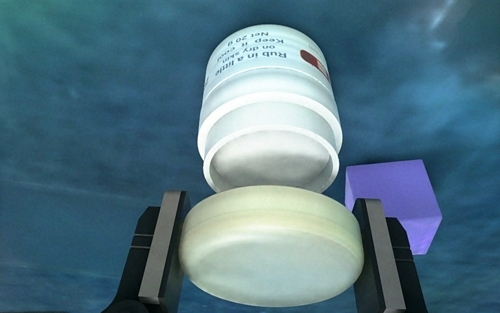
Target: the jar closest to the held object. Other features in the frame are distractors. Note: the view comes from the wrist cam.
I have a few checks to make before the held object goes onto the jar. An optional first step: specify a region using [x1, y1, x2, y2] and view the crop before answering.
[140, 63, 390, 313]
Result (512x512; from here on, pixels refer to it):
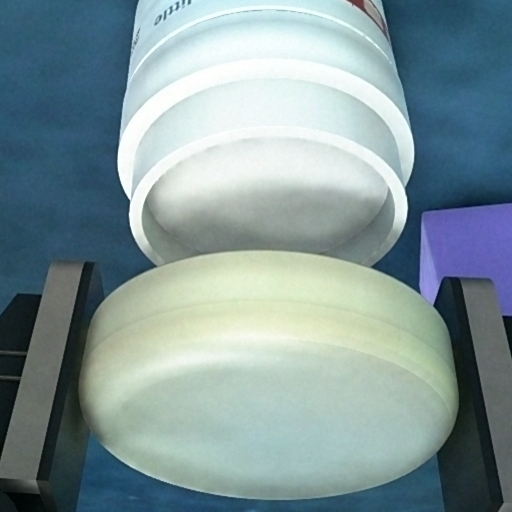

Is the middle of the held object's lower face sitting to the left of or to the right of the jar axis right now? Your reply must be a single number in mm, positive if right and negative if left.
-1.0

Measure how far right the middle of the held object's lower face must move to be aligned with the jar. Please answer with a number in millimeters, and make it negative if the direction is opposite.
+1.0

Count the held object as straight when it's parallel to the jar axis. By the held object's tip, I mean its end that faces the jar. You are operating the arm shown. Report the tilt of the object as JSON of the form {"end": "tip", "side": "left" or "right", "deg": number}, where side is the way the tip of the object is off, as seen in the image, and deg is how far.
{"end": "tip", "side": "right", "deg": 3}

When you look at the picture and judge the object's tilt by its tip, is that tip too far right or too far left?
The tip is too far right.

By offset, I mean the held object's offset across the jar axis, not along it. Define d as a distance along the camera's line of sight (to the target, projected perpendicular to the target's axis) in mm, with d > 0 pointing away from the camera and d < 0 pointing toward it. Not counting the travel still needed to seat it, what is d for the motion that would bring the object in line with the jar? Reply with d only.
-9.4

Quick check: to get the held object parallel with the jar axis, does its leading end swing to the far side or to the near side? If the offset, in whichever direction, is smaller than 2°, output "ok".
ok

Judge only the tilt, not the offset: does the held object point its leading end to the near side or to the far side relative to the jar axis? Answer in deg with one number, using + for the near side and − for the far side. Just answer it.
-1
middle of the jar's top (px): [267, 223]
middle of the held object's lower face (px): [267, 353]
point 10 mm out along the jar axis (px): [270, 275]
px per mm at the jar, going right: 6.3
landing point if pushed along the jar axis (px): [263, 257]
